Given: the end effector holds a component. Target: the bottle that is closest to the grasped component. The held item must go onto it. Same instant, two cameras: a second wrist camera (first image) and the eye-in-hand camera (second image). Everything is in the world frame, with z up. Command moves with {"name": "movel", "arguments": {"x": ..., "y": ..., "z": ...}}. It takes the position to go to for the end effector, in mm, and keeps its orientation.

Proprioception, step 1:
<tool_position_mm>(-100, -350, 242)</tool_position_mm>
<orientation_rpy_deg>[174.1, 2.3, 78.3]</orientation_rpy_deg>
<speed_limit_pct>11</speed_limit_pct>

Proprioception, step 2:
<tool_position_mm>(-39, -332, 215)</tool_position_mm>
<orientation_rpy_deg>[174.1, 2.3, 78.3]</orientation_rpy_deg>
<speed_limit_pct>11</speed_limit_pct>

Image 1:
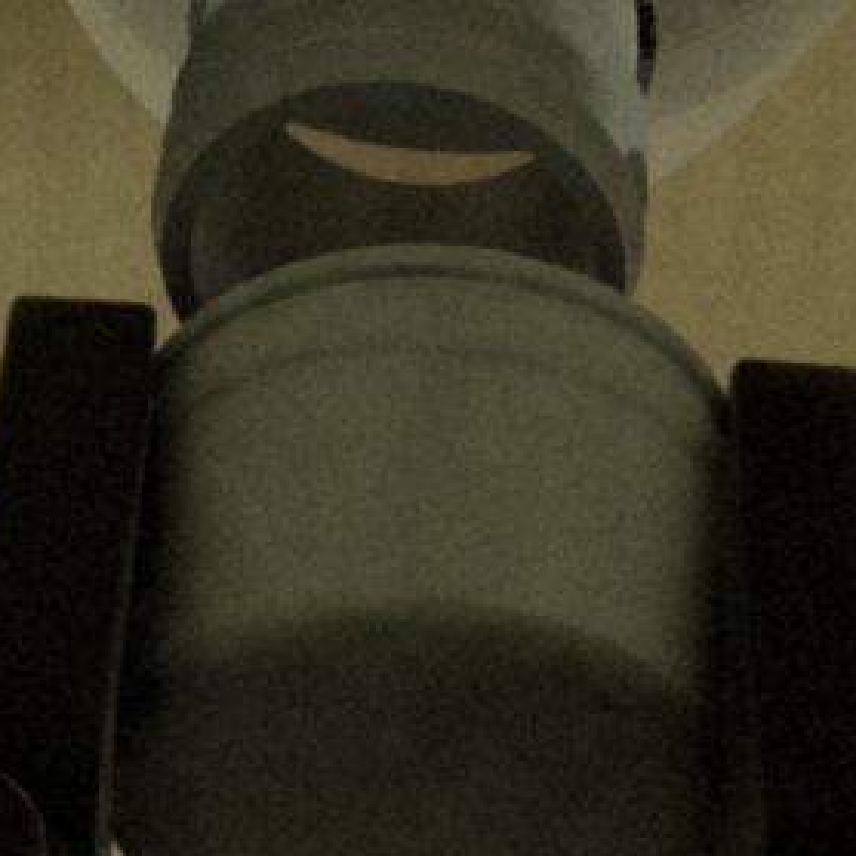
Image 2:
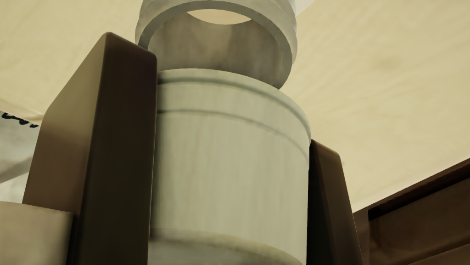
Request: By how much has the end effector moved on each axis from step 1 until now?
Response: (61, 18, -27)
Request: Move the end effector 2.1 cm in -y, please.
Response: {"name": "movel", "arguments": {"x": -39, "y": -353, "z": 215}}
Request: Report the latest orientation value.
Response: [174.1, 2.3, 78.3]
